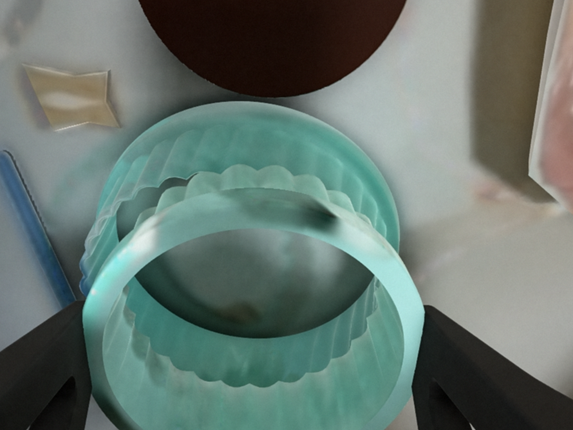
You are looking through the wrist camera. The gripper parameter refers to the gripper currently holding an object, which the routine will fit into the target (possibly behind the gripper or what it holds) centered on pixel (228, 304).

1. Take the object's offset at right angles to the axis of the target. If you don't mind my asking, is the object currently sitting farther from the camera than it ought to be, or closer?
closer

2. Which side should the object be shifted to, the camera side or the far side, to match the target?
The far side, 17 mm.

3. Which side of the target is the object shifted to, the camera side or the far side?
The camera side, 17 mm.

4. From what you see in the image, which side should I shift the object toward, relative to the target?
The left

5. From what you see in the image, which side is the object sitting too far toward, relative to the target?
The right

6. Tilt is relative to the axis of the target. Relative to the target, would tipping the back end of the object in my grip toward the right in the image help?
No

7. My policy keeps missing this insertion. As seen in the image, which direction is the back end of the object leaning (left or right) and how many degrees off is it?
Right, 8 degrees

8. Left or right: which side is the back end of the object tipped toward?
Right

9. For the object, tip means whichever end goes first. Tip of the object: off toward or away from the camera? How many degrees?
Away, 4°

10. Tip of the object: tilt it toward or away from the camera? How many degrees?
Toward, 4°
